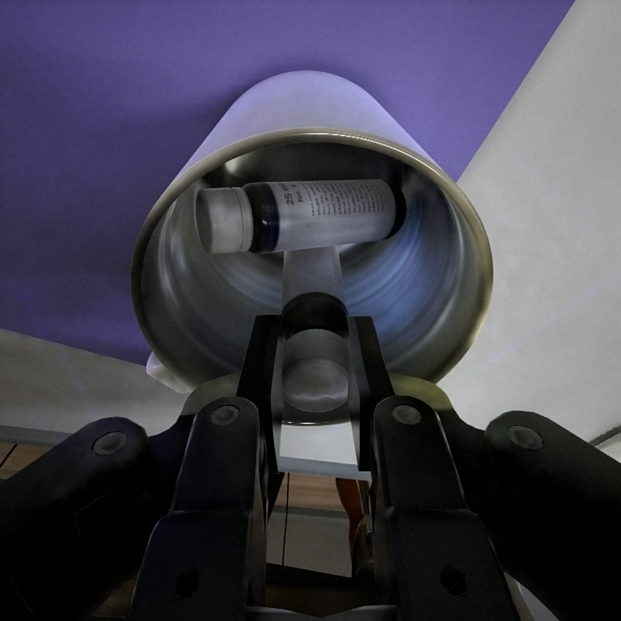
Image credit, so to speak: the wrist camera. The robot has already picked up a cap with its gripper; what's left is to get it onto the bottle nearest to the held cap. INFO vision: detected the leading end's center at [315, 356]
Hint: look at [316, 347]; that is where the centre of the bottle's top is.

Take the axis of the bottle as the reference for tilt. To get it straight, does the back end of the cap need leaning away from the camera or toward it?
Away from the camera
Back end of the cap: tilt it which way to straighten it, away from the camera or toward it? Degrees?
Away from the camera, 3°
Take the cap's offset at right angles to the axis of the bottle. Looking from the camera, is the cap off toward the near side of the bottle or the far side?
Near side
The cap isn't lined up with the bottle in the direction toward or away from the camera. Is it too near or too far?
Too near
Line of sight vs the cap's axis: 41 deg
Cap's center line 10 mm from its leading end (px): [316, 379]
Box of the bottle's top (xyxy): [291, 328, 340, 365]
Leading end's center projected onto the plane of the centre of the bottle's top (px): [315, 343]
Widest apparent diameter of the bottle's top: 50 px
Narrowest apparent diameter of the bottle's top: 37 px
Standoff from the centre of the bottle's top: 5.5 mm
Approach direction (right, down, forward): [-0.02, -0.60, 0.80]
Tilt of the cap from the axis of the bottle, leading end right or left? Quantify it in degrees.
Right, 1 deg
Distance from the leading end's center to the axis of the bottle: 1.6 mm
